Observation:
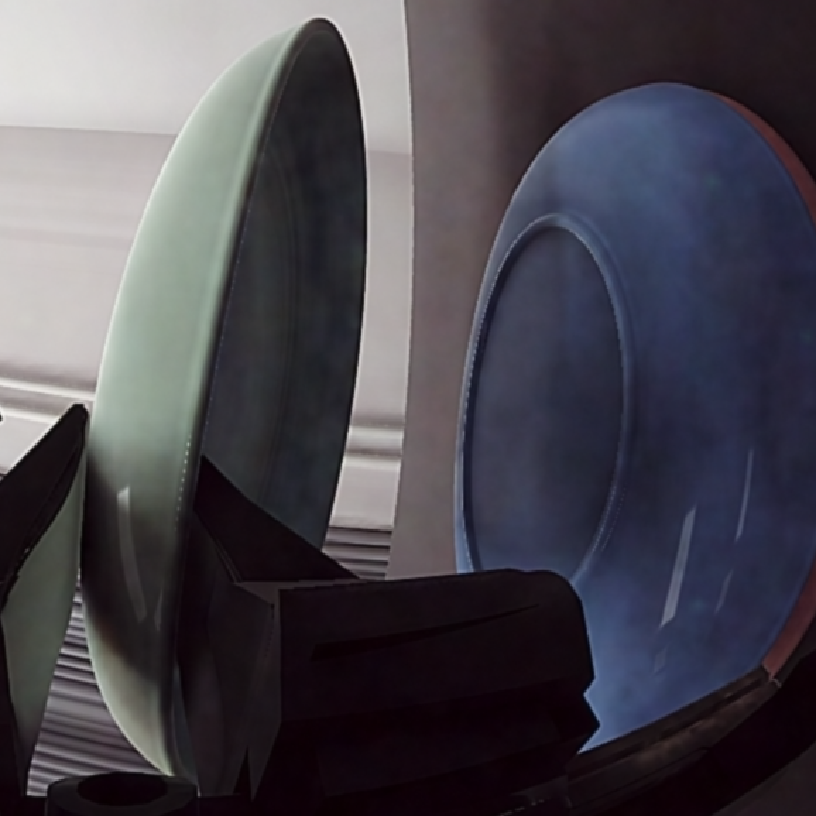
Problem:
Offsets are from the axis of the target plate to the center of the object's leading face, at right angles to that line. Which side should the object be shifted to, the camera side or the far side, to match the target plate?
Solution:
The far side, 12.3 mm.
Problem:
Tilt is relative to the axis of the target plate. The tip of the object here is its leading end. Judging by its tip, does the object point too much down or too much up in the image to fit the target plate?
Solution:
down
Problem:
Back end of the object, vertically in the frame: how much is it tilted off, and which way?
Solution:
3°, up
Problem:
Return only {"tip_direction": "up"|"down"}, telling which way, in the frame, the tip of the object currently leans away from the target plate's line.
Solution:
{"tip_direction": "down"}
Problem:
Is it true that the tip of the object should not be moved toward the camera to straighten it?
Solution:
Yes
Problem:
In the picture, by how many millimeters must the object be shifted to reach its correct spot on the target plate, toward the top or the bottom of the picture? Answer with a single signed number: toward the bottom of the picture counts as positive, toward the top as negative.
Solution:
-0.6 mm
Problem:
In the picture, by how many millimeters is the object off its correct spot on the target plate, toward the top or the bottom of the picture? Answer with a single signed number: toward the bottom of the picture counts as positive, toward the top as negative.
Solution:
+0.6 mm
